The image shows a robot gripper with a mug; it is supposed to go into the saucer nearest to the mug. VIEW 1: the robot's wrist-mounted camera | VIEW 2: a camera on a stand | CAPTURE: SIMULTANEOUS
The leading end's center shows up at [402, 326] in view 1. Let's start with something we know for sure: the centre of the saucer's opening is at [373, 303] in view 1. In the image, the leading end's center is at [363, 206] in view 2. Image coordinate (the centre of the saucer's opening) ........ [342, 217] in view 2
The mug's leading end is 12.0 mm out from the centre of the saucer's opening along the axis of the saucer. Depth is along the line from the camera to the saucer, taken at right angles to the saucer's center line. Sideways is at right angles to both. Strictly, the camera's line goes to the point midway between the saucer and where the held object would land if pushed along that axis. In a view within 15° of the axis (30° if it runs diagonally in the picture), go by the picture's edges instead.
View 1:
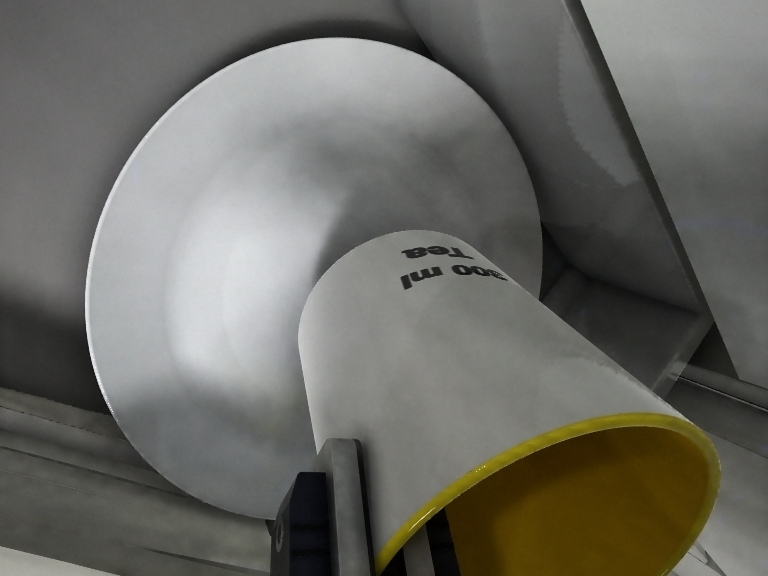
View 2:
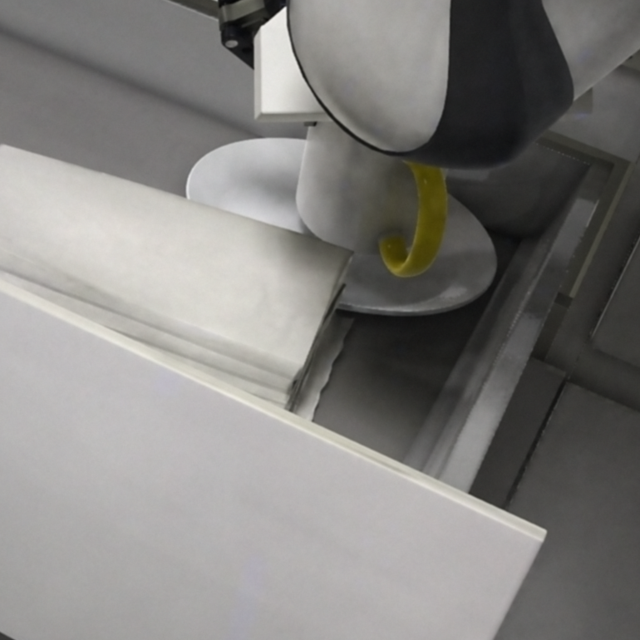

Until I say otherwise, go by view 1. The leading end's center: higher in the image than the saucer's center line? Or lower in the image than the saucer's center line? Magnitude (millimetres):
2.1 mm lower
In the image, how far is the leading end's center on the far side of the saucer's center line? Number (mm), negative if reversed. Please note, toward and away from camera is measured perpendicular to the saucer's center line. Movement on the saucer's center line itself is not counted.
9.3
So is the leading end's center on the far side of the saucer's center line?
yes
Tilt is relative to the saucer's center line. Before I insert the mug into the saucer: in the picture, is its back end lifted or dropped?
Dropped
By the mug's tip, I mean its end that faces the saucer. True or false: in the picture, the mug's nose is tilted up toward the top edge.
True
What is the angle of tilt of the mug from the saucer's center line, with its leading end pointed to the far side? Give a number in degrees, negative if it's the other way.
3
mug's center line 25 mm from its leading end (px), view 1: [425, 365]
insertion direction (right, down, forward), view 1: [-0.48, -0.23, 0.85]
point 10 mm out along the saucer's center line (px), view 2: [347, 203]
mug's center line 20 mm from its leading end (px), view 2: [369, 182]
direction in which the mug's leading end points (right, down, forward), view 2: [-0.08, 0.63, 0.77]
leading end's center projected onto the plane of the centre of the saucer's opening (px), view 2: [357, 223]
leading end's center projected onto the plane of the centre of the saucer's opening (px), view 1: [387, 317]
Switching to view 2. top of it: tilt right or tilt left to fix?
right
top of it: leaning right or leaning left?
left
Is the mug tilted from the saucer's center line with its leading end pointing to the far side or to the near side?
far side
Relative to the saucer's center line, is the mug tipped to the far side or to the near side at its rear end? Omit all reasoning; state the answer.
near side
